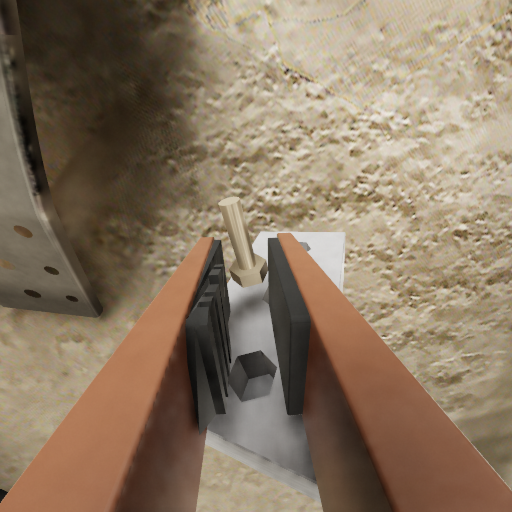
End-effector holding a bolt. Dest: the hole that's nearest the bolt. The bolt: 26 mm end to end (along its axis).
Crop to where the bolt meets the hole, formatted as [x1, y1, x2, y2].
[140, 130, 360, 350]
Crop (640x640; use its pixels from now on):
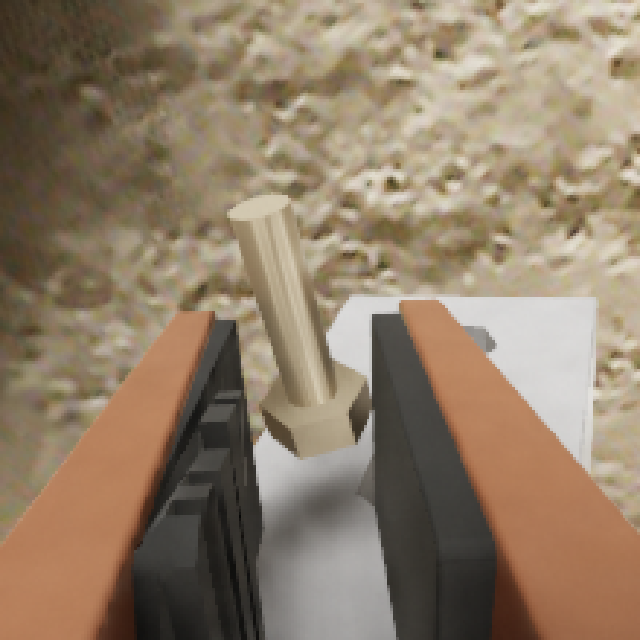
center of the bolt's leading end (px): (321, 421)
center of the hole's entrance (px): (409, 478)
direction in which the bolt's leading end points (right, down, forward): [0.21, 0.80, 0.56]
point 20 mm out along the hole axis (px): (385, 359)
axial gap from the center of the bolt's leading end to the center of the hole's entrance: 16 mm
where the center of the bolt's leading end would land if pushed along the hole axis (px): (349, 512)

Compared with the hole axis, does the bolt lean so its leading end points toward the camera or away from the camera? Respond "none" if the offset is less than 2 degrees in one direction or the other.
none

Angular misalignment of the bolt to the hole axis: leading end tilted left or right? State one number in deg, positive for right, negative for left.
0

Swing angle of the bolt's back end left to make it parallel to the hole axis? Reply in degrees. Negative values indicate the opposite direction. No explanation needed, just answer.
0

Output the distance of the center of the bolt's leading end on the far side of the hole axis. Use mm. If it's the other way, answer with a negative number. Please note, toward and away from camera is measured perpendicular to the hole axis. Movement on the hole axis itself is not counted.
-3

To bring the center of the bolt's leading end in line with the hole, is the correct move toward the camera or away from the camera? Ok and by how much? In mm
away, 3 mm

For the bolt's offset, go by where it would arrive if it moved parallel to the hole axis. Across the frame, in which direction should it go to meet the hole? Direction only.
right
